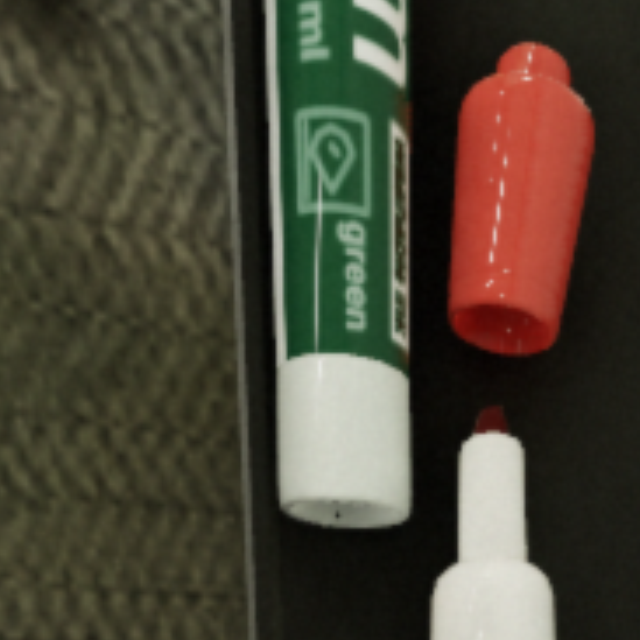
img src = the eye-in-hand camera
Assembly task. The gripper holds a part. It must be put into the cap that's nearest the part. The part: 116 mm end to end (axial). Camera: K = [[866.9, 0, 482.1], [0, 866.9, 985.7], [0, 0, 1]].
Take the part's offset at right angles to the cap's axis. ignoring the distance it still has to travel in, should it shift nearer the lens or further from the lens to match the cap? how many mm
further from the lens, 5 mm
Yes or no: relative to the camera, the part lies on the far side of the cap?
No
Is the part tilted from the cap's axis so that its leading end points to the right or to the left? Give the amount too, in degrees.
Left, 8°
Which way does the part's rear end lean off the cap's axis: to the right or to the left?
Right
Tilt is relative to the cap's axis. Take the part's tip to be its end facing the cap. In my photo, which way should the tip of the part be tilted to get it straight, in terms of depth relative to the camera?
Toward the camera
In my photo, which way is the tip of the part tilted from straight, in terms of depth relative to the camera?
Away from the camera
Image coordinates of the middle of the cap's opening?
[502, 330]
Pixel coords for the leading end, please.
[491, 409]
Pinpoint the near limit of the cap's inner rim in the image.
[505, 306]
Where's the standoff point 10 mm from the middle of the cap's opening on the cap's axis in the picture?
[492, 410]
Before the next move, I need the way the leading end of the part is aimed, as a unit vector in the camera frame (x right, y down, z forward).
[-0.01, -1.00, -0.09]
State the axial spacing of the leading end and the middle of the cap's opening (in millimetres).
12 mm
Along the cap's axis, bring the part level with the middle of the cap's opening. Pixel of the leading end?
[502, 312]
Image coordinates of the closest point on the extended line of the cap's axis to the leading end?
[491, 422]
